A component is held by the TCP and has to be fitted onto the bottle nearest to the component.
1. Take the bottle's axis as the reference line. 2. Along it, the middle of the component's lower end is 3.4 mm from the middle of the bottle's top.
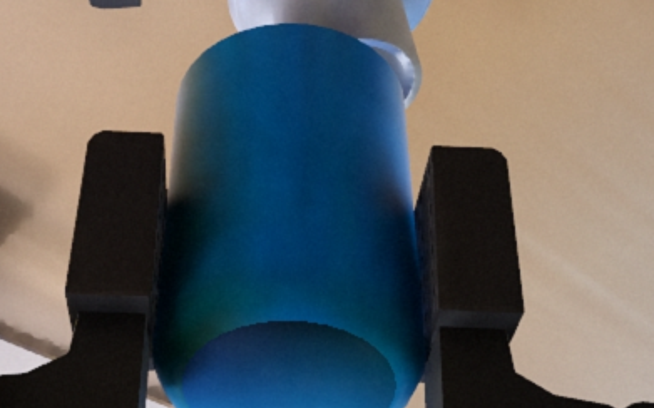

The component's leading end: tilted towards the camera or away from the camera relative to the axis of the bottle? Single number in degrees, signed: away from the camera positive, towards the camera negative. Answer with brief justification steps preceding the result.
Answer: If it were straight, the component would be seen about 45° from end-on
It's seen about 44° from end-on
Its rear end leans 45 - 44 = 1° towards the camera, so its leading end points away from the camera
Answer: +1
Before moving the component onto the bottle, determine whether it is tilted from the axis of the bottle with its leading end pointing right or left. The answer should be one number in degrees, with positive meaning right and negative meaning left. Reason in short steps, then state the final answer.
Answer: Leading end at [290, 110]
30 mm back along its center line: [289, 323]
If it were straight, that would be at [328, 324]
The difference has a component of 38.3 px left
At about 10.25 px/mm, that's 38.3 / 10.25 = 3.7 mm
Its rear end leans asin(3.7 / 30) = 7° that way, so its leading end points right
Answer: +7
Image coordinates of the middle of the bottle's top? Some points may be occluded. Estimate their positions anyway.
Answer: [354, 84]
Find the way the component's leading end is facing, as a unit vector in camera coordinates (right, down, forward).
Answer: [0.02, -0.65, 0.76]
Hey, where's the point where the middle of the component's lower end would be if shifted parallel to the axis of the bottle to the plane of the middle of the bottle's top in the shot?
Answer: [286, 89]
